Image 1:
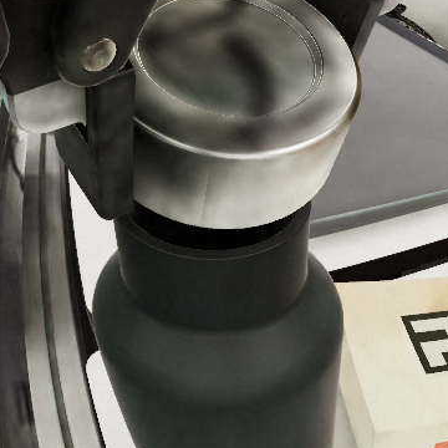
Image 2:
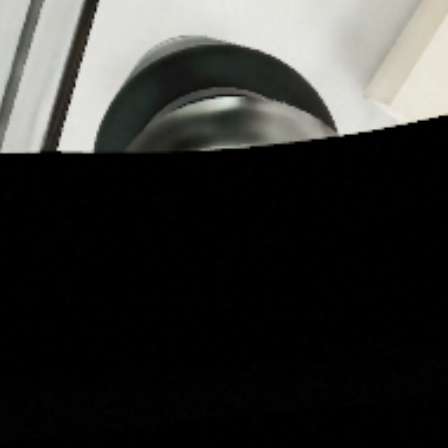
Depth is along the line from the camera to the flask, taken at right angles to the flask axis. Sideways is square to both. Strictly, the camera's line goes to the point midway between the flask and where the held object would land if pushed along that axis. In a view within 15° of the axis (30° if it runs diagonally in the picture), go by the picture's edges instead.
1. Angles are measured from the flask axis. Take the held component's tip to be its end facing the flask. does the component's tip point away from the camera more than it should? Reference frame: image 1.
yes

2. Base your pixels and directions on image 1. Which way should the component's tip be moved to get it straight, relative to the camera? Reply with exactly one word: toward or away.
toward

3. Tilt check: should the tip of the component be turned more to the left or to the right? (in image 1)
right
